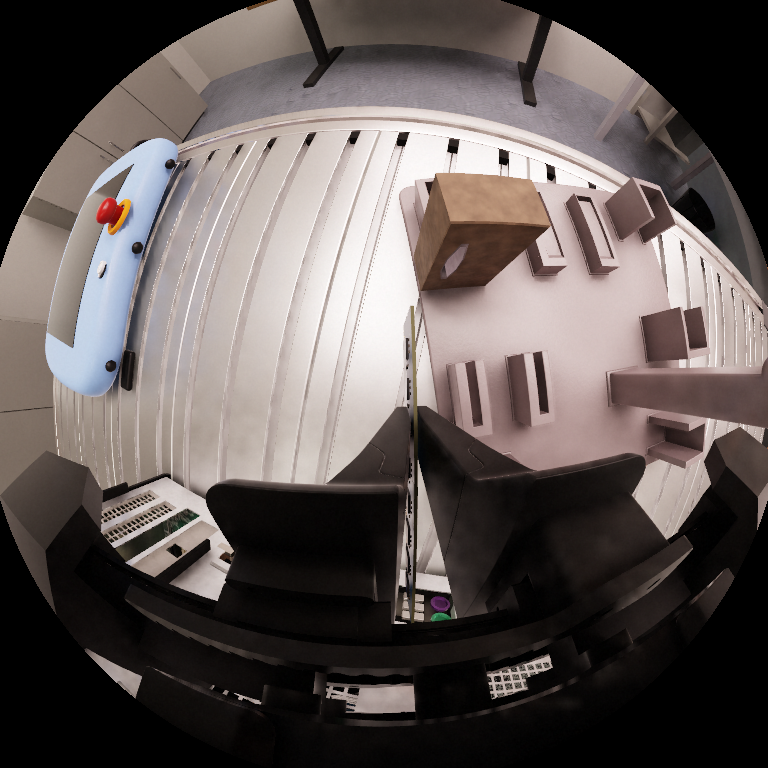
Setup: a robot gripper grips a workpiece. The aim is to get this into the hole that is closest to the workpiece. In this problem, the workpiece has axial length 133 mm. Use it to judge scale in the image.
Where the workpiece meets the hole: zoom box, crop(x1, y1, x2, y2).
crop(260, 240, 660, 640)
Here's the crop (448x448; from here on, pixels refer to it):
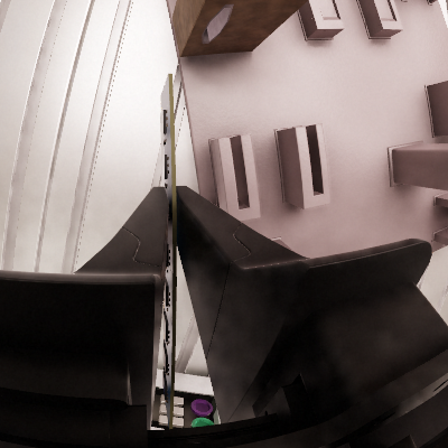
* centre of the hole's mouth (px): (215, 26)
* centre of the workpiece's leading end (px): (165, 85)
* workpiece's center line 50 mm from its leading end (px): (169, 227)
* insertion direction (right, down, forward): [-0.14, -0.99, -0.01]
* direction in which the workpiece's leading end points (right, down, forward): [-0.02, -1.00, 0.03]
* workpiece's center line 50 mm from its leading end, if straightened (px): (185, 224)
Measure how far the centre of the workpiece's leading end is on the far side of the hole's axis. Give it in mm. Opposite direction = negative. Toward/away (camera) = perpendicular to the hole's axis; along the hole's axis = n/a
-9
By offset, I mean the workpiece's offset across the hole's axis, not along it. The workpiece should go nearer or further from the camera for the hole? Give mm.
Further, 9 mm.
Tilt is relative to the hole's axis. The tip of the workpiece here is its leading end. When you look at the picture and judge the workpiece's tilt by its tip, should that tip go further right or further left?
The tip should go further left.
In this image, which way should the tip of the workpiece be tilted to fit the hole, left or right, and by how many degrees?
Left, 6 degrees
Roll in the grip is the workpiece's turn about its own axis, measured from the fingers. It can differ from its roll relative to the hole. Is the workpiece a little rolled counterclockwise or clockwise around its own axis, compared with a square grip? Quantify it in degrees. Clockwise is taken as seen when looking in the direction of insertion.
clockwise, 1 deg
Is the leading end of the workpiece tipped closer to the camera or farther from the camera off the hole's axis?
farther
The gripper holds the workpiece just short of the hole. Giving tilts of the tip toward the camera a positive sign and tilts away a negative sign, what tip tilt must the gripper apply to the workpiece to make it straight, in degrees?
+4°
